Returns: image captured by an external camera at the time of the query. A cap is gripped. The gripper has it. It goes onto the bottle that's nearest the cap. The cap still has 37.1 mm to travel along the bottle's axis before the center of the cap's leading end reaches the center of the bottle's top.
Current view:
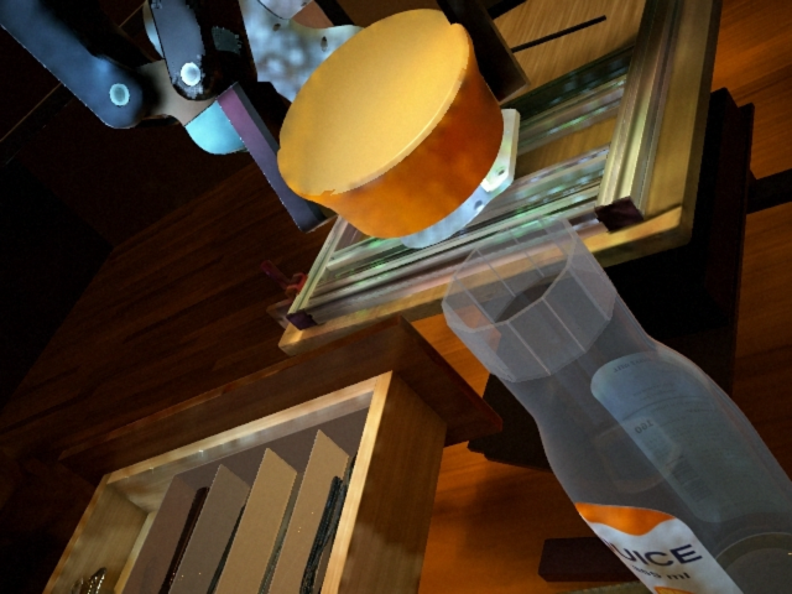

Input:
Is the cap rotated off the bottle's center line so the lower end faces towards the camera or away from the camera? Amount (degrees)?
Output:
Away, 15°
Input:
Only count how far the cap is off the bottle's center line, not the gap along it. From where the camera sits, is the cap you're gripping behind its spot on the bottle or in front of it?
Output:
Behind
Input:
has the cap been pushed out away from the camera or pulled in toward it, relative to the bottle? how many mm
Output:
pushed out away from the camera, 3.4 mm
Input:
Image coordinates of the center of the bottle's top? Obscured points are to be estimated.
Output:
(506, 270)
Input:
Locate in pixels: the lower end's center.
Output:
(421, 160)
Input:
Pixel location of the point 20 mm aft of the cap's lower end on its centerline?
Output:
(373, 106)
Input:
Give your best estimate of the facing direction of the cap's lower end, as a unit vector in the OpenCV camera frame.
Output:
[0.56, 0.49, 0.67]
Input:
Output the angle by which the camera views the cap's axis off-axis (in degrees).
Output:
54°
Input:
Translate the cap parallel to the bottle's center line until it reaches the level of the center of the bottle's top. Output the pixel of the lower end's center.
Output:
(503, 264)
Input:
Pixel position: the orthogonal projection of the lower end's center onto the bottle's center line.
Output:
(422, 166)
